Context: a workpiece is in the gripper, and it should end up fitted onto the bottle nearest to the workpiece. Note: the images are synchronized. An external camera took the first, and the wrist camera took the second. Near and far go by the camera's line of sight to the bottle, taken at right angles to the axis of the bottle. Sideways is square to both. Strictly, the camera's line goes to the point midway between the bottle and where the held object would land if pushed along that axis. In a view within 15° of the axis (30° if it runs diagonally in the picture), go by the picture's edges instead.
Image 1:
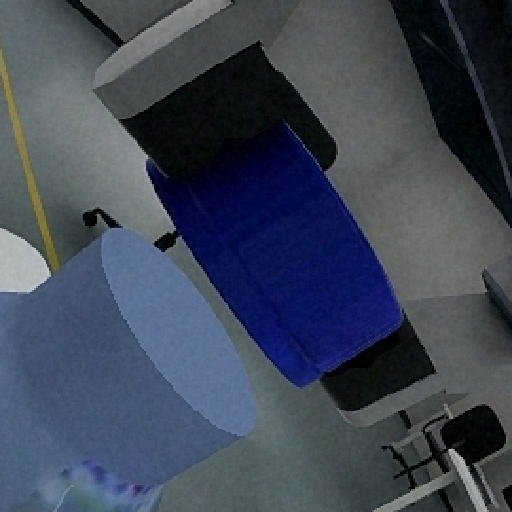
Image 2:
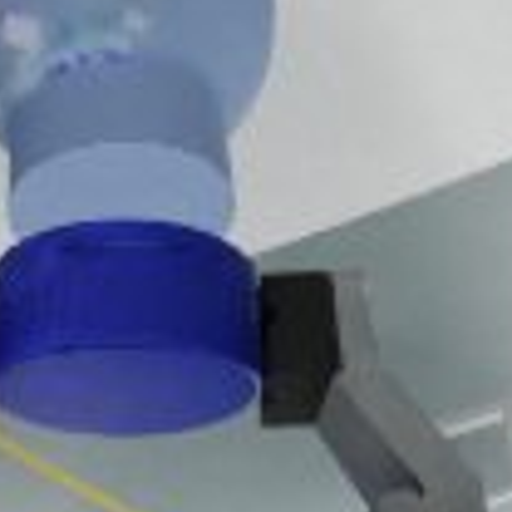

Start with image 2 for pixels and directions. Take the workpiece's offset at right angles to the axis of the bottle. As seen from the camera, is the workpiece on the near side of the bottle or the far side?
far
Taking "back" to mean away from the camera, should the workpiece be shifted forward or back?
forward
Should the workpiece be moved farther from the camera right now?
No
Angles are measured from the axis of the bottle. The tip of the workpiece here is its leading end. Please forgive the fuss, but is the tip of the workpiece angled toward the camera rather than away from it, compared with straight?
Yes
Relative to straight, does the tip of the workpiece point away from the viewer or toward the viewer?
toward
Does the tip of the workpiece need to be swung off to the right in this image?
No.
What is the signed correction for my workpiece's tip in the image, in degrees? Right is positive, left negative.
-3.6°
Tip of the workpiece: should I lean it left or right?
Left.
